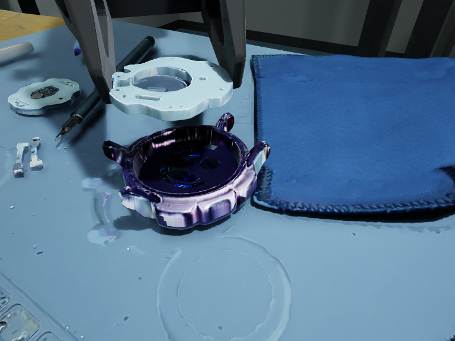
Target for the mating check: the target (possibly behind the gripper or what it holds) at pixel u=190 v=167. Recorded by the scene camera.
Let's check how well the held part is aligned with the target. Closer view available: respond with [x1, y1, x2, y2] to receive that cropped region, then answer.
[90, 10, 310, 230]
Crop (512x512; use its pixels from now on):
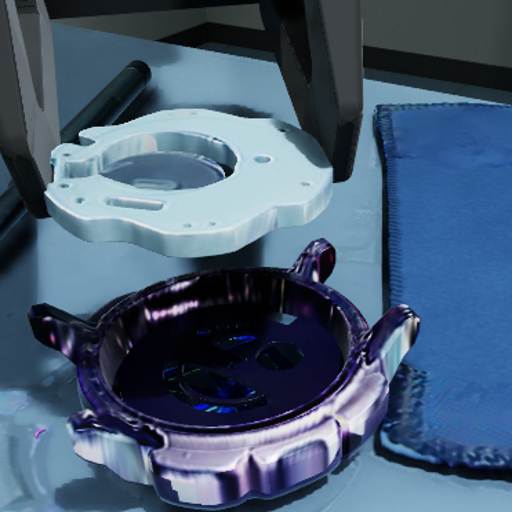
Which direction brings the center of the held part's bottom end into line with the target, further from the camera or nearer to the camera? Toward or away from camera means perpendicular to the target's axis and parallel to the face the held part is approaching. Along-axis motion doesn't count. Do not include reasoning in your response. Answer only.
nearer
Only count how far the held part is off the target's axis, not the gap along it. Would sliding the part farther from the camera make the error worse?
Yes
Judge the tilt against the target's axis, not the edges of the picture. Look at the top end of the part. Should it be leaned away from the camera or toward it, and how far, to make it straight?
Away from the camera, 2 degrees
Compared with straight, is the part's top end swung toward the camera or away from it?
The top end is swung toward the camera.
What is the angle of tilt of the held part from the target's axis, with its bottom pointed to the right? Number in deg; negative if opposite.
-2
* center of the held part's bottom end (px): (192, 183)
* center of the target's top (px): (232, 365)
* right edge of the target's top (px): (342, 352)
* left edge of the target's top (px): (118, 378)
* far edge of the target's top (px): (224, 303)
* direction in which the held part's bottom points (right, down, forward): [-0.03, 0.75, 0.66]
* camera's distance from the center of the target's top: 12.0 cm
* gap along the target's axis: 33 mm
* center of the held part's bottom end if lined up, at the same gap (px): (213, 186)
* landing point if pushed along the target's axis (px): (215, 362)
